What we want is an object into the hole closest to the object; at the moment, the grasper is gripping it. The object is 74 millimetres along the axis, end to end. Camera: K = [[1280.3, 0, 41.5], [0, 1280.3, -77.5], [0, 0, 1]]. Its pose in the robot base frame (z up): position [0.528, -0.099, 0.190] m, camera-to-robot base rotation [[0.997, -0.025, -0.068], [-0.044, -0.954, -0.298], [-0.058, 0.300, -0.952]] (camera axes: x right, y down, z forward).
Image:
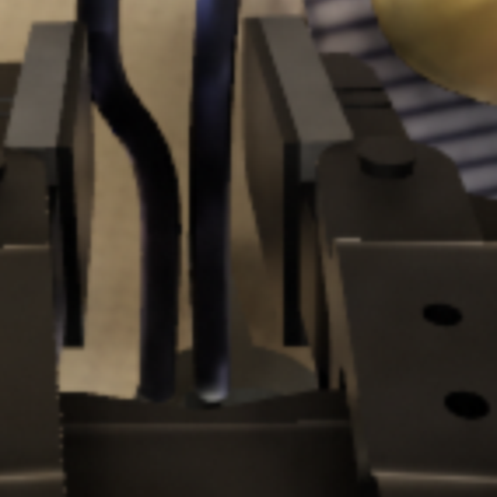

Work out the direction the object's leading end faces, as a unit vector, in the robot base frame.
[-0.03, -1.00, 0.01]
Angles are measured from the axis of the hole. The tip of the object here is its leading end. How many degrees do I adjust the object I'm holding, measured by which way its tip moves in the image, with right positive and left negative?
1.7°
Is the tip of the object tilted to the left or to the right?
The tip is tilted to the left.
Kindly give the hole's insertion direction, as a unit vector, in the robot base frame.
[0.00, -1.00, 0.00]
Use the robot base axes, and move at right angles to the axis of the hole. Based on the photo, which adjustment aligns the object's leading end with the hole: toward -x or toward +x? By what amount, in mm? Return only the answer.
6.6 mm +x
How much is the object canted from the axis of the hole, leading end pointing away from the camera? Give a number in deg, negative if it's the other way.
-0.9
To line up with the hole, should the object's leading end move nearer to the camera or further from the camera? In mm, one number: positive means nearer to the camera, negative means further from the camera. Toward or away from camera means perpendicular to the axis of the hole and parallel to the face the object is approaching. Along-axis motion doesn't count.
-1.5
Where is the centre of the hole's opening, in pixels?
(233,404)
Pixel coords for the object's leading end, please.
(184,399)
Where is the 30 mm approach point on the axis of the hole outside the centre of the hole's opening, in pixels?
(234,203)
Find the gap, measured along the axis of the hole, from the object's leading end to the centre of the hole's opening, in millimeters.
1.6
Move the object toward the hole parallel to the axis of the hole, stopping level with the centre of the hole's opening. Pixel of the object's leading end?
(184,409)
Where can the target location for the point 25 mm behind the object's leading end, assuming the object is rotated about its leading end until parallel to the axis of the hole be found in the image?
(182,232)
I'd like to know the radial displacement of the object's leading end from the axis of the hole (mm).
6.7
